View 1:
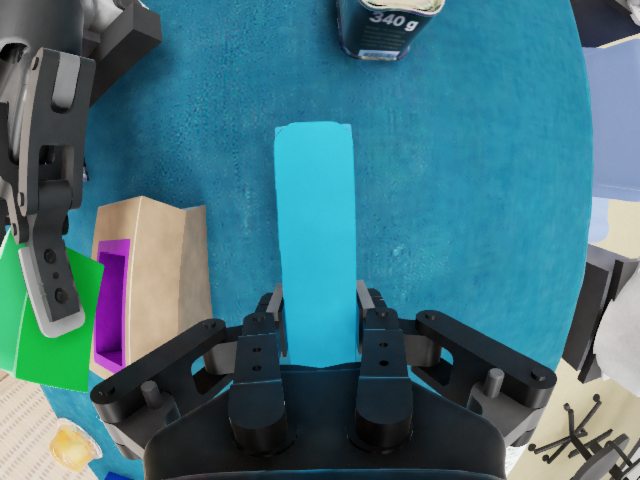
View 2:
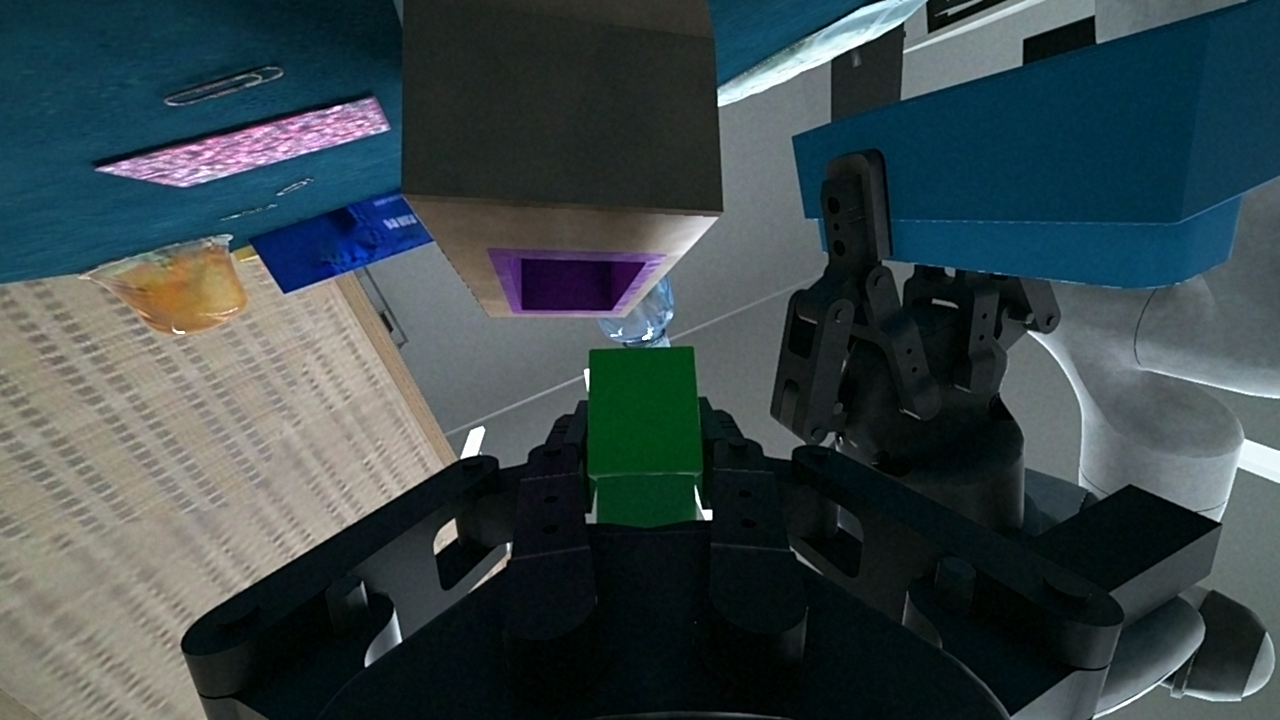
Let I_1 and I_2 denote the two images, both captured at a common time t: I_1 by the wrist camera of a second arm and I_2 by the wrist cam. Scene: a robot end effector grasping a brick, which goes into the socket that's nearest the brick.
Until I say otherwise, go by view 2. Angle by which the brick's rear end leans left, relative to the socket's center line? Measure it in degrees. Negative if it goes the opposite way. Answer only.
1

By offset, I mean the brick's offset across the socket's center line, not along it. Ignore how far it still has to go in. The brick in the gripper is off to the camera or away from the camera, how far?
Away from the camera, 12.0 mm.

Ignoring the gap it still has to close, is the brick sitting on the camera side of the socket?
No

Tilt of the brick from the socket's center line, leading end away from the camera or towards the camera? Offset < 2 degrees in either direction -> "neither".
away

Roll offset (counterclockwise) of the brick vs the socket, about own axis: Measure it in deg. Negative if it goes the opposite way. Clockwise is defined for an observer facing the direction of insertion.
12

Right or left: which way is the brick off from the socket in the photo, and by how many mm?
Right, 23.1 mm
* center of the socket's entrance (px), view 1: [108, 306]
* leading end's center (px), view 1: [81, 327]
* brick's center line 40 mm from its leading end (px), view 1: [10, 302]
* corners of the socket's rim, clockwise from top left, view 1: [99, 251], [125, 251], [122, 366], [96, 352]
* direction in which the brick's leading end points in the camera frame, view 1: [0.40, 0.41, 0.82]
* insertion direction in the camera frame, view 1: [0.37, 0.17, 0.91]
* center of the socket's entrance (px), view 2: [572, 291]
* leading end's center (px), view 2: [642, 378]
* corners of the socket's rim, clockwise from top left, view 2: [506, 257], [647, 262], [611, 311], [521, 310]
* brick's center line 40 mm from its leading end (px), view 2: [645, 495]
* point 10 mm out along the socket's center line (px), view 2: [572, 321]
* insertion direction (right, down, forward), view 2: [-0.03, -1.00, 0.08]
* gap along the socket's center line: 29.0 mm
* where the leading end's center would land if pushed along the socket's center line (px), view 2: [639, 297]
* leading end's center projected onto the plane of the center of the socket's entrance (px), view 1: [127, 327]

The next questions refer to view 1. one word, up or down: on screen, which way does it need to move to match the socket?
up

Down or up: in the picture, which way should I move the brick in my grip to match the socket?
up
